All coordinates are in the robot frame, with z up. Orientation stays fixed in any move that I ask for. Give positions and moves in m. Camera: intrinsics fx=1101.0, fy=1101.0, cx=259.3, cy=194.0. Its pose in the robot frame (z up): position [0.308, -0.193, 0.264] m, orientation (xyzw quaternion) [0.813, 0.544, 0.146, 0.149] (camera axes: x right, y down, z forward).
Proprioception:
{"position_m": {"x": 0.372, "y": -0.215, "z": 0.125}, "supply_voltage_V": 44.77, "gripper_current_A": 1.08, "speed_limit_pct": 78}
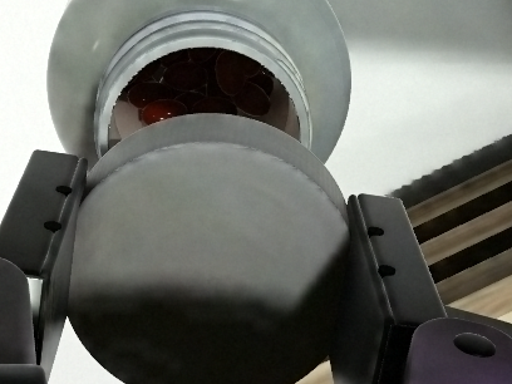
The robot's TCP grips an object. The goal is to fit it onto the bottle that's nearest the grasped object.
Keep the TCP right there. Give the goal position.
{"x": 0.372, "y": -0.215, "z": 0.125}
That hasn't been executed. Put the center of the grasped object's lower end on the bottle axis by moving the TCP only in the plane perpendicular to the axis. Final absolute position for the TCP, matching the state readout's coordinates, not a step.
{"x": 0.367, "y": -0.213, "z": 0.125}
